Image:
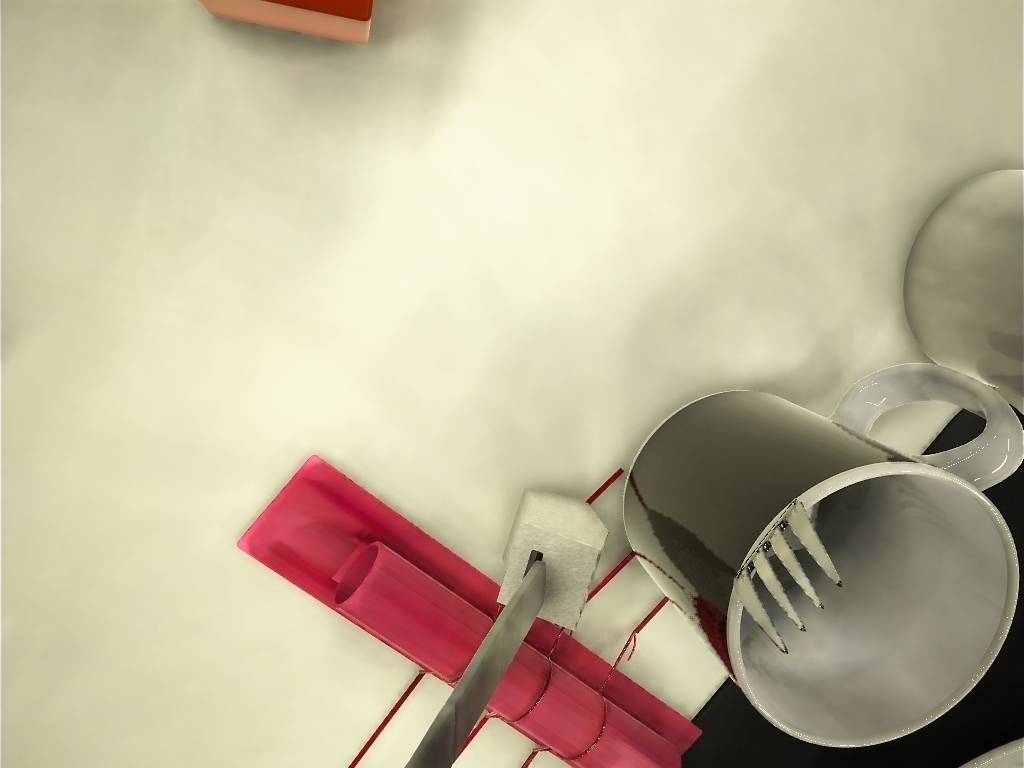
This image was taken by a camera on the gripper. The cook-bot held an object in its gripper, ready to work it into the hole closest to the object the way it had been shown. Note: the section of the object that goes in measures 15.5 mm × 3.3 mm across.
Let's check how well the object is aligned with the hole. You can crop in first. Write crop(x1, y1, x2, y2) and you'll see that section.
crop(470, 520, 610, 660)
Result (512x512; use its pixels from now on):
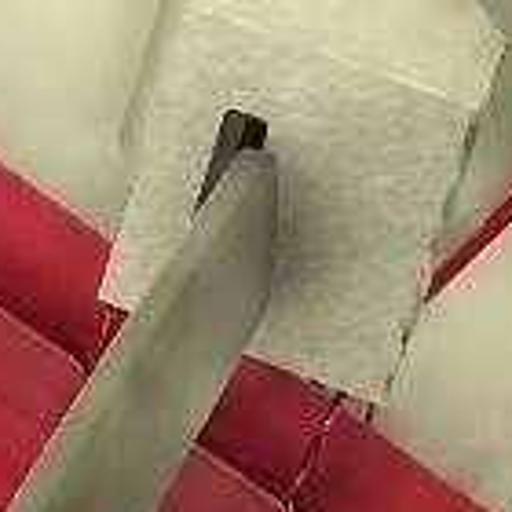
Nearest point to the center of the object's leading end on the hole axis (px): [221, 200]
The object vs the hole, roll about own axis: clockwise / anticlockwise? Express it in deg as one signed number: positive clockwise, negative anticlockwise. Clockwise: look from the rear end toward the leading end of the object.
-14
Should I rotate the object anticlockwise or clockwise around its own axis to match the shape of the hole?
Clockwise
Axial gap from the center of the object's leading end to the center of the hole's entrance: 0 mm
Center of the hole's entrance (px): [221, 199]
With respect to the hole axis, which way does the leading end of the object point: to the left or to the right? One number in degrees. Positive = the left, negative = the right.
1
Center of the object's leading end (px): [259, 221]
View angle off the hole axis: 19°
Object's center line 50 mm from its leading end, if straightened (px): [140, 412]
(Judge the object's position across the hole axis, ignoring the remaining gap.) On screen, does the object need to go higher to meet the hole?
Yes
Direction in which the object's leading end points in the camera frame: [0.20, -0.06, 0.98]
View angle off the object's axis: 19°
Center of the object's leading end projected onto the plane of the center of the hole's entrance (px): [260, 220]
